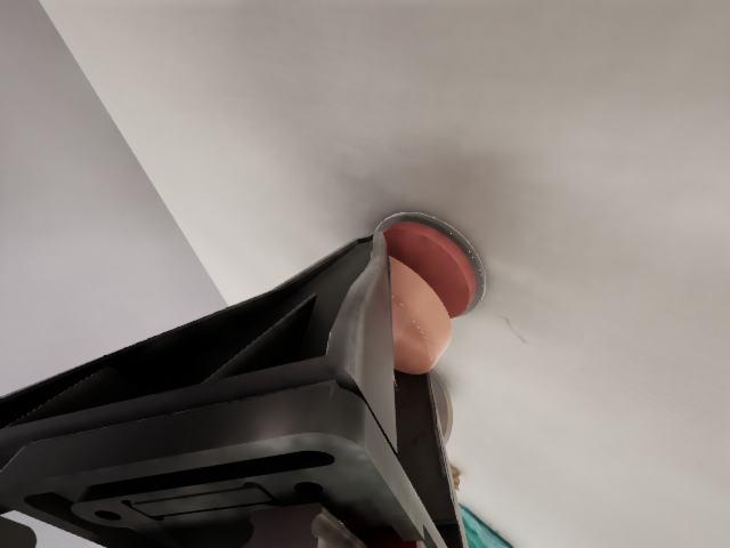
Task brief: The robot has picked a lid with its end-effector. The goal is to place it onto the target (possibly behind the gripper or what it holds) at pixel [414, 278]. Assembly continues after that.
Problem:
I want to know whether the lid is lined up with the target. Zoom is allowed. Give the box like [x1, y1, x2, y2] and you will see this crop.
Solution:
[300, 170, 550, 420]
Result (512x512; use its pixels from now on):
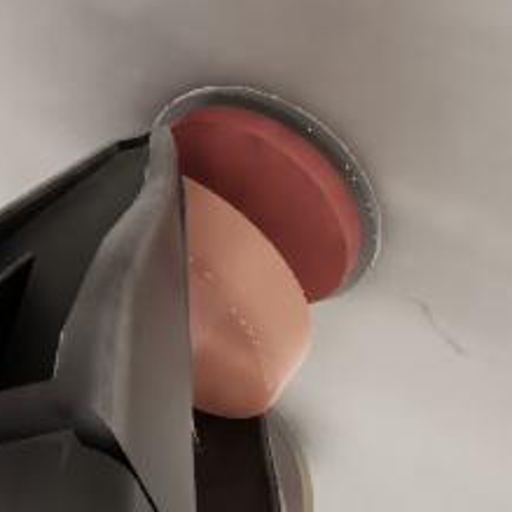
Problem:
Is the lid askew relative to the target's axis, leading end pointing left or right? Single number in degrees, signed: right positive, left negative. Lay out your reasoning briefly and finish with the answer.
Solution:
Leading end at (188, 275)
10 mm back along its center line: (159, 307)
If it were straight, that would be at (159, 307)
The difference has a component of 0.6 px left
At about 5.06 px/mm, that's 0.6 / 5.06 = 0.1 mm
Its rear end leans asin(0.1 / 10) = 1° that way, so its leading end points right
=> 1
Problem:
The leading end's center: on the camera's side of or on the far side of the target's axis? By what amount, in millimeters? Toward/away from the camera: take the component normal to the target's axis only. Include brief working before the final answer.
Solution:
Leading end at (188, 275), target at (235, 221)
Gap along the axis ≈ 13.2 mm
Pushed straight on, it lands at (222, 235)
Its miss has a component of 19.8 px away from the camera
Scale that way ≈ 2.77 px/mm
Offset = 19.8 / 2.77 = 7.1 mm
=> far side, 7.1 mm
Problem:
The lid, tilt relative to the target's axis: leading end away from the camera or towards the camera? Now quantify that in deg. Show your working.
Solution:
Leading end at (188, 275)
10 mm back along its center line: (159, 307)
If it were straight, that would be at (159, 307)
The difference has a component of 0.3 px away from the camera
At about 2.23 px/mm, that's 0.3 / 2.23 = 0.1 mm
Its rear end leans asin(0.1 / 10) = 1° that way, so its leading end points towards the camera
=> towards, 1°
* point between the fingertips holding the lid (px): (151, 278)
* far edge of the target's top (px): (195, 267)
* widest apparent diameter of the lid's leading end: 276 px
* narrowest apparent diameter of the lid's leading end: 138 px
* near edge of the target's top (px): (291, 157)
